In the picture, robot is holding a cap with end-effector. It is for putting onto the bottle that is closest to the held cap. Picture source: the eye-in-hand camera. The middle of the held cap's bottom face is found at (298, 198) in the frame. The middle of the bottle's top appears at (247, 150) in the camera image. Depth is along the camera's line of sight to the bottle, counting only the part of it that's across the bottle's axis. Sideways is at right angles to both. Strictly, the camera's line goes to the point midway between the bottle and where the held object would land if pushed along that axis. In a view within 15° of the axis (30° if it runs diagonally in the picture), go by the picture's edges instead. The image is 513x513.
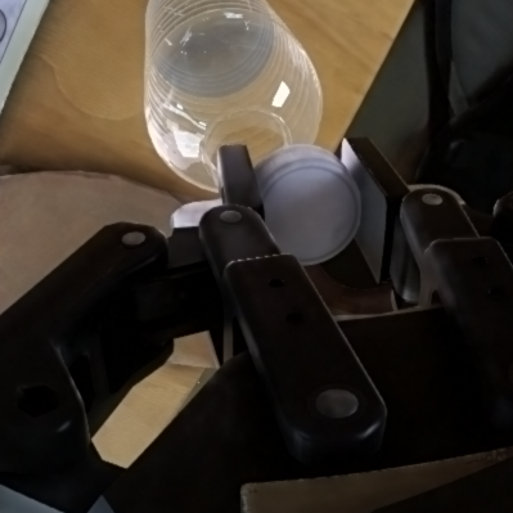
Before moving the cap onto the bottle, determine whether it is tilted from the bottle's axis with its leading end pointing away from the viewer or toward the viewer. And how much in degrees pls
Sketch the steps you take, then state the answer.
If it were straight, the cap would be seen about 31° from end-on
It's seen about 22° from end-on
Its rear end leans 31 - 22 = 9° toward the viewer, so its leading end points away from the viewer
So: Away, 9°
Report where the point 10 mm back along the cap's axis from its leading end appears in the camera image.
(305, 212)
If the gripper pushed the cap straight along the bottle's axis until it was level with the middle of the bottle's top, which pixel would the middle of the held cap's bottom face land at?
(274, 141)
